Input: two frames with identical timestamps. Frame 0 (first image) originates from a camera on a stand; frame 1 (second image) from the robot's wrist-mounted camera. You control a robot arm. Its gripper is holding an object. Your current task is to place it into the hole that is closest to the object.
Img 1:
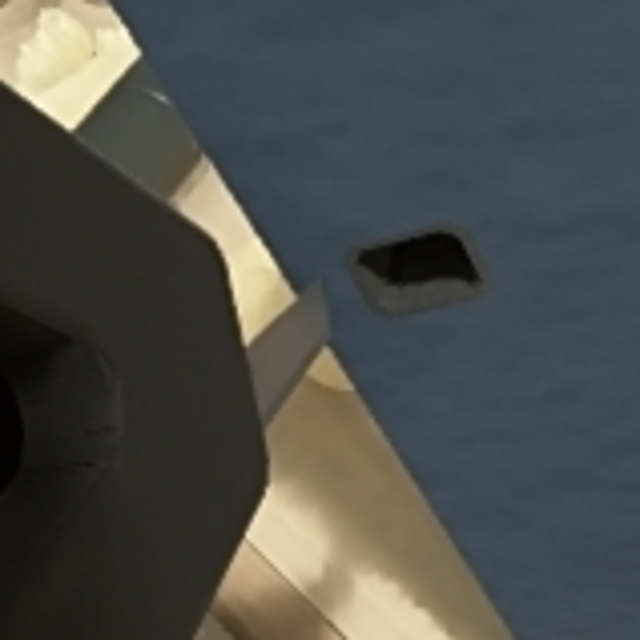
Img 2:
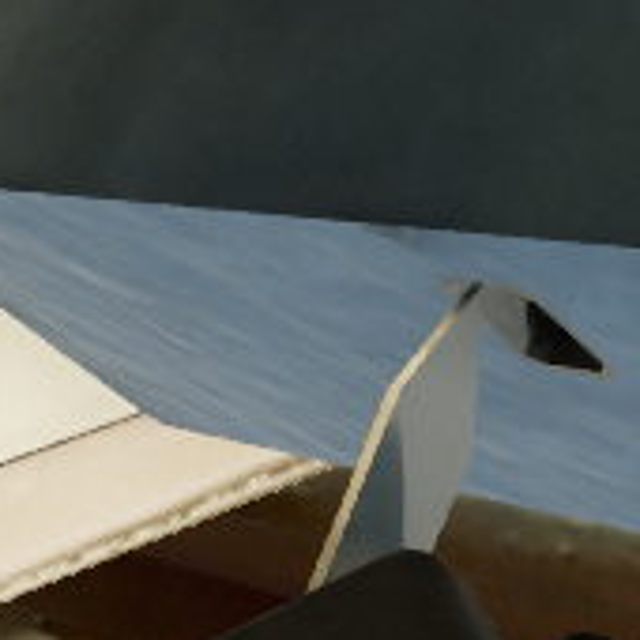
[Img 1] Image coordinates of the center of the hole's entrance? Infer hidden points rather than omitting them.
x=417, y=272
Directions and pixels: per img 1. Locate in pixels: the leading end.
x=325, y=279
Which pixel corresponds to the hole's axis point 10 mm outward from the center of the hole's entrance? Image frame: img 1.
x=396, y=374
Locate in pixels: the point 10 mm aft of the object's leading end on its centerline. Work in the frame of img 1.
x=272, y=357
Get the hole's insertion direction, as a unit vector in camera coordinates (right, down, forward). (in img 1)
[0.22, -0.69, 0.69]
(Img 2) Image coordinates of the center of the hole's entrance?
x=529, y=328
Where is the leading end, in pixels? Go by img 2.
x=478, y=284
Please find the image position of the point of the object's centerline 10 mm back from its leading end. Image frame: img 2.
x=412, y=454
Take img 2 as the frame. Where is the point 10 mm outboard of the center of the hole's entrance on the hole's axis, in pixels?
x=444, y=496
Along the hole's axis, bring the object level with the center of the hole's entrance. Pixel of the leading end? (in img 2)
x=487, y=268
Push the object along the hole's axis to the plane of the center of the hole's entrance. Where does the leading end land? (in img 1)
x=327, y=271
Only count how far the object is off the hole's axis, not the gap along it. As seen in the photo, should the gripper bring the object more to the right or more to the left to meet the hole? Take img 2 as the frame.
It should bring it more to the right.
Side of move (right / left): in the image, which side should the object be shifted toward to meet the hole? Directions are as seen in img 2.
Right
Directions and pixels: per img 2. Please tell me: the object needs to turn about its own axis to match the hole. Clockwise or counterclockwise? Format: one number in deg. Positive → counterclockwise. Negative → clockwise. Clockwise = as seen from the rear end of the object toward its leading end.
0
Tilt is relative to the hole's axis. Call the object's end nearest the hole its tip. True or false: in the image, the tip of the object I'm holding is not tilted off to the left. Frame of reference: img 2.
False
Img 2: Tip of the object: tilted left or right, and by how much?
Left by 5°
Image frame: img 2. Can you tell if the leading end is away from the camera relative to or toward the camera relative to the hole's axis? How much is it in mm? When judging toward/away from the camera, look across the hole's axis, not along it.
5.6 mm toward
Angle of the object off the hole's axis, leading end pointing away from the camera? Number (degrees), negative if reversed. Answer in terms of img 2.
12
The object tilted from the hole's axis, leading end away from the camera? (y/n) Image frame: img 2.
yes
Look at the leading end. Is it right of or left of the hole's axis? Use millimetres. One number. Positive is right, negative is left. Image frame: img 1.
-6.2
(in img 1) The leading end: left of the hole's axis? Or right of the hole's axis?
left
